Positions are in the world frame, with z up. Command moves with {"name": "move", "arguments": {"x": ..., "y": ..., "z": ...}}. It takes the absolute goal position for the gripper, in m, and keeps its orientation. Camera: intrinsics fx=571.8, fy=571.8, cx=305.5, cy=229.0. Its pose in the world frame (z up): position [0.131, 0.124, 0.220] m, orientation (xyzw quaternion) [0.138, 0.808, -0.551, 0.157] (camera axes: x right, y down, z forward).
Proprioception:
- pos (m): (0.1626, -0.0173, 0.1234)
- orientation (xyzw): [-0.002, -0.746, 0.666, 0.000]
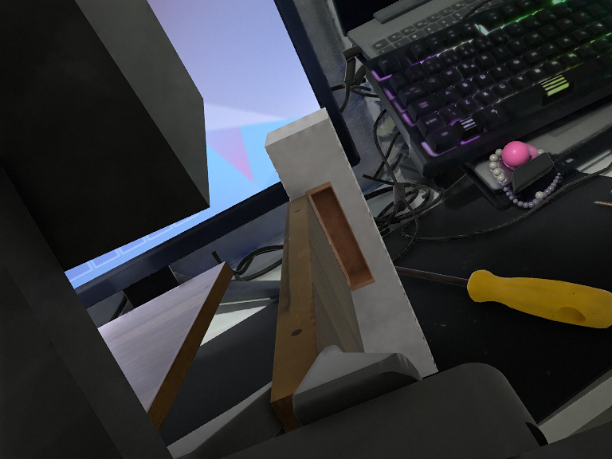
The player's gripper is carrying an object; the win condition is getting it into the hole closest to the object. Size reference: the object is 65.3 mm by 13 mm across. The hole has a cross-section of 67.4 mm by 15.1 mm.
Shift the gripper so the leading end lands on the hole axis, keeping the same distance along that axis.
{"name": "move", "arguments": {"x": 0.1494, "y": -0.0168, "z": 0.1188}}
